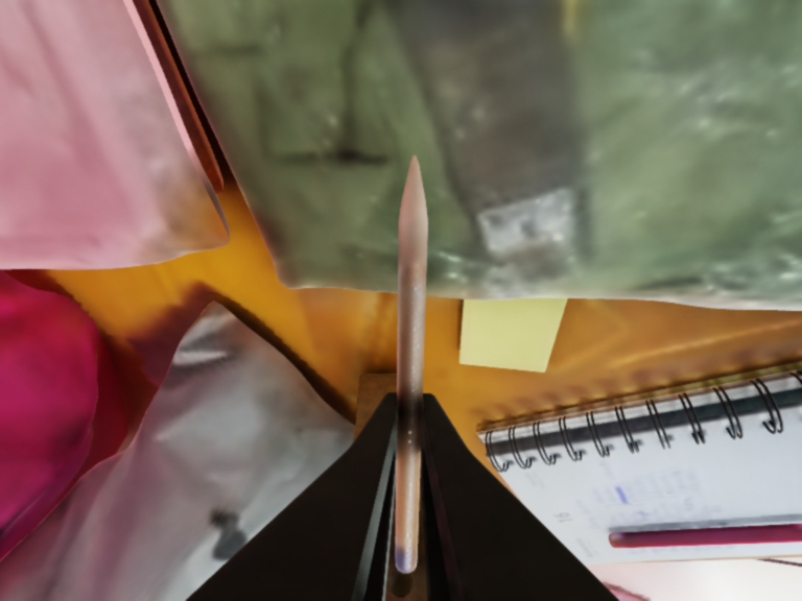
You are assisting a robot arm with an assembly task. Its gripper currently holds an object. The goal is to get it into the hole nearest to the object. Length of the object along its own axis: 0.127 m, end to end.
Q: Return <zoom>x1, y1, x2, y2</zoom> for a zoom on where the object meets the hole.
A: <zoom>330, 471, 460, 601</zoom>
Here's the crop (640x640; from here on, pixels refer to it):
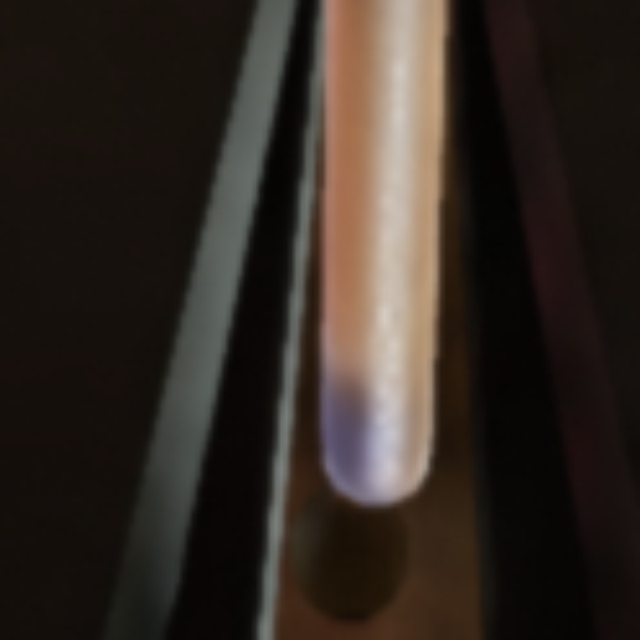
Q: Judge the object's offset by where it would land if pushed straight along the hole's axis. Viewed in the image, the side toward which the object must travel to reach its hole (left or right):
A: Left
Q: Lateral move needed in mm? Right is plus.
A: -1.8 mm
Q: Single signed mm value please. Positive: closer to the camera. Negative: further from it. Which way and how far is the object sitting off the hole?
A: -3.5
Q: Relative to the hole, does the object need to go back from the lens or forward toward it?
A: Forward toward the lens, 3.5 mm.
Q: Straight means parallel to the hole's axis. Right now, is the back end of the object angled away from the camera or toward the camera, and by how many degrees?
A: Away from the camera, 22 degrees
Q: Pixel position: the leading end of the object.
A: [375, 469]
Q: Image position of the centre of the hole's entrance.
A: [349, 548]
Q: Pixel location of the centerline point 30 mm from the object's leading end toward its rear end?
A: [383, 106]
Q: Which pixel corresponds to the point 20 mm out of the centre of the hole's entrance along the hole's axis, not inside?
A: [347, 443]
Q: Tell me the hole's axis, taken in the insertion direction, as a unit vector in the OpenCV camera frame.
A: [0.01, 0.77, 0.63]
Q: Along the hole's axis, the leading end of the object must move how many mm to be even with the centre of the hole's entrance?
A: Unclear from nearly end-on: probably 0 to 8 mm. A look from the side would settle it.
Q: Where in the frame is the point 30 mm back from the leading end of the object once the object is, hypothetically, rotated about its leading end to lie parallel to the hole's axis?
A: [376, 289]
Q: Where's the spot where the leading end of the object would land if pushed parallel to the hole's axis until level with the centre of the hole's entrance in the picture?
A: [375, 487]
